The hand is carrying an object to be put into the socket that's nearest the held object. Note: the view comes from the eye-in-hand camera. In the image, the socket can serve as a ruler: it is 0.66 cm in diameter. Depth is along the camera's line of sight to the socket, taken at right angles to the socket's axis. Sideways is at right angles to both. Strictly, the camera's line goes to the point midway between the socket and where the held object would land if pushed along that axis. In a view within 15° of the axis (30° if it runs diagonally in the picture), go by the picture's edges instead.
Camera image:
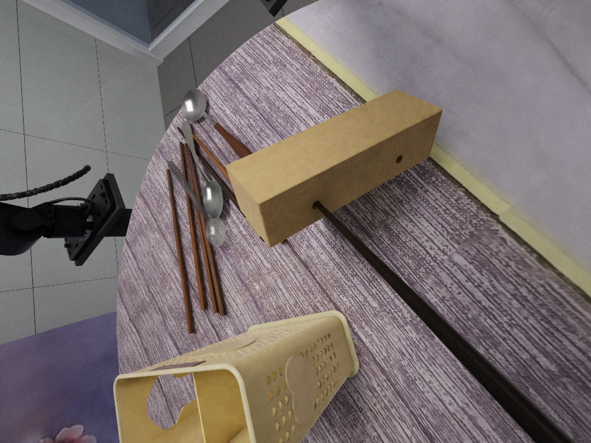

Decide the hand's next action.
Swing the object's rear end 14° to the far side, pivoting on its leading end. Shift the object 1.0 mm toward the bottom of the picture. Then slide it straight in.

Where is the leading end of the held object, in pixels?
x=318, y=204

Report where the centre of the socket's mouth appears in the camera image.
x=316, y=205

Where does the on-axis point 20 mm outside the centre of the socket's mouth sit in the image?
x=336, y=223

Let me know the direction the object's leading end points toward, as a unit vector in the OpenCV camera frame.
[-0.39, -0.50, 0.78]

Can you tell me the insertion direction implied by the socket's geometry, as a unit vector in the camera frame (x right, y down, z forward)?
[-0.55, -0.58, 0.60]

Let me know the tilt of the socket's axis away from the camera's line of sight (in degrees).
54°

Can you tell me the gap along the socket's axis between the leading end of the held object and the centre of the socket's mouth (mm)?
1.3 mm

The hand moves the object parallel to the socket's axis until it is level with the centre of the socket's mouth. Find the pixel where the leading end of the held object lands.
x=317, y=203

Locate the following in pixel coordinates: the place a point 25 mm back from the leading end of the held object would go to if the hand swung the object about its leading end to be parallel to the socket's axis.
x=344, y=228
